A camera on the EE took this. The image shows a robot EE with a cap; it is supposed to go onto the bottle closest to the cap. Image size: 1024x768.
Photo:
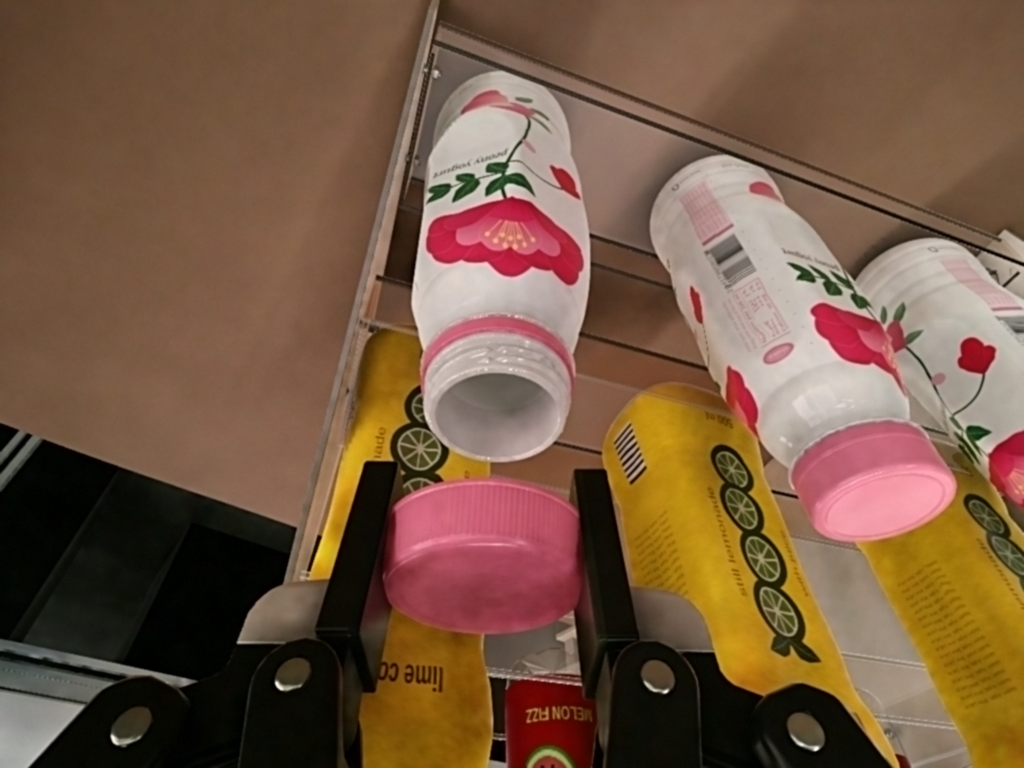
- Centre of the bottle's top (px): [497, 419]
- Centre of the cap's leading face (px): [485, 537]
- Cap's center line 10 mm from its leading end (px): [484, 584]
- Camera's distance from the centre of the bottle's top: 13.8 cm
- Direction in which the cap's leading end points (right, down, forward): [0.00, -0.70, 0.72]
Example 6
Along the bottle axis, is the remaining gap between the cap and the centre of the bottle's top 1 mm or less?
No
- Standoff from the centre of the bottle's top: 33.8 mm
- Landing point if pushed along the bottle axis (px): [489, 417]
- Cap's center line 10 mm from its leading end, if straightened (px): [484, 584]
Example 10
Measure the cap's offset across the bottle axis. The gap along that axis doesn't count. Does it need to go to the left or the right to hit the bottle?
right
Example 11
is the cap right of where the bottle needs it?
no
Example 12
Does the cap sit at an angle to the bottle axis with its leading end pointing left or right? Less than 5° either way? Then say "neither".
neither
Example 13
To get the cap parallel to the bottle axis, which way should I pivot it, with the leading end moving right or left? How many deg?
0°
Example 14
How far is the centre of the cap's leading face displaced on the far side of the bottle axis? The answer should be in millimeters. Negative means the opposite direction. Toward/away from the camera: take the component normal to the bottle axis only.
-0.6
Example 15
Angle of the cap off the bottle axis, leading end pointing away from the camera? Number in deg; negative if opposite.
-1
